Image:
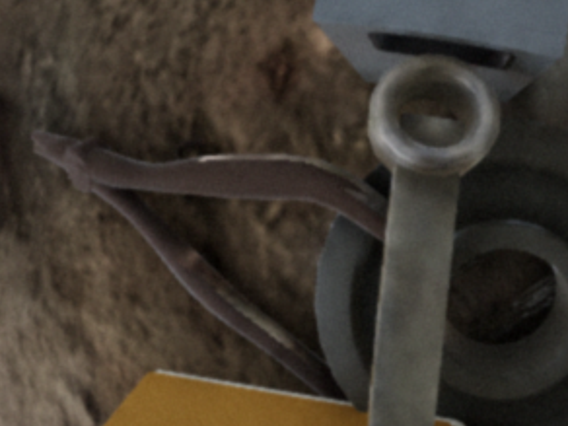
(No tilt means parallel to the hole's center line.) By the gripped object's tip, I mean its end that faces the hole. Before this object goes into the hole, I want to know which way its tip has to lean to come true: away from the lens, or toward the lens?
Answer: Toward the lens
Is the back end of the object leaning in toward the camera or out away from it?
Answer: toward
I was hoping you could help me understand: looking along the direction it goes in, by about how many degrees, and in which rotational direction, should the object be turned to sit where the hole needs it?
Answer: 8° counterclockwise
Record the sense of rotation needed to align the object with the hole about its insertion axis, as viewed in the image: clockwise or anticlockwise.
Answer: anticlockwise
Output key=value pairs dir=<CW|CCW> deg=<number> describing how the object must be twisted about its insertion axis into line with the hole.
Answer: dir=CCW deg=8
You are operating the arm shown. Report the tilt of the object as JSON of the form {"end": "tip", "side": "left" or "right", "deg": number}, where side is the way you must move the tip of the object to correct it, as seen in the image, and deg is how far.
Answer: {"end": "tip", "side": "right", "deg": 4}
